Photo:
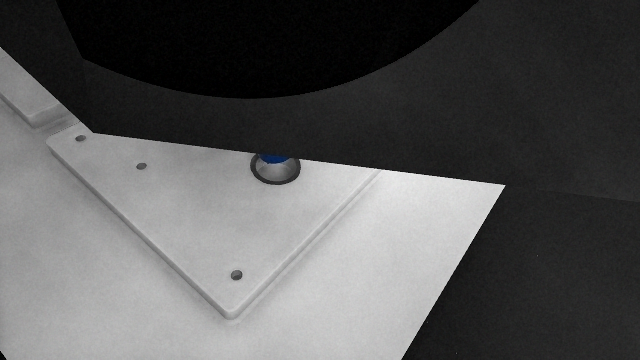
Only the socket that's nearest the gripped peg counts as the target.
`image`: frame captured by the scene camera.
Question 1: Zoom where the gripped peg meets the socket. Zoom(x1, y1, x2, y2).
zoom(230, 100, 330, 200)
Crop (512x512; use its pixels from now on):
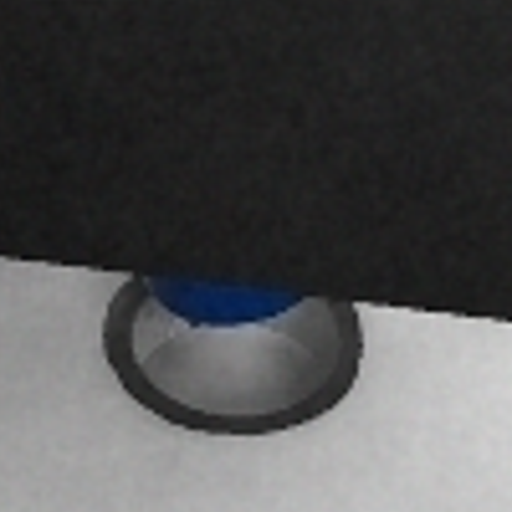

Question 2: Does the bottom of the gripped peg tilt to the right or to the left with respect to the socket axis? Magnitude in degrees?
Right, 13 deg

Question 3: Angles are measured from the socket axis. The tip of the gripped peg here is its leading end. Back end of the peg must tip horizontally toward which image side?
Right

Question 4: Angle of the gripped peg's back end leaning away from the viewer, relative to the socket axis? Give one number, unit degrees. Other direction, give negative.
-2

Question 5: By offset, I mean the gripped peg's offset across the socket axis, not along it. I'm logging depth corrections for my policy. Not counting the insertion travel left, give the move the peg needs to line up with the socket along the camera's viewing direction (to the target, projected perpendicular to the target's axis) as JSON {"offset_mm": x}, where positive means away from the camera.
{"offset_mm": -5.3}

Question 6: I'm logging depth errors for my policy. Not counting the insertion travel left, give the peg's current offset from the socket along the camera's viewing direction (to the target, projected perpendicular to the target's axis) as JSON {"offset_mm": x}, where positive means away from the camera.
{"offset_mm": 5.3}
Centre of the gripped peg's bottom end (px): (240, 255)
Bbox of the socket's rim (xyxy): [131, 262, 340, 415]
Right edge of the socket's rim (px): (341, 342)
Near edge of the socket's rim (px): (232, 417)
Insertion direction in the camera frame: [-0.12, 0.64, 0.75]
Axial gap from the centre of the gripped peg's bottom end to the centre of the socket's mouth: 4.2 mm
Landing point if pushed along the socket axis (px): (238, 290)
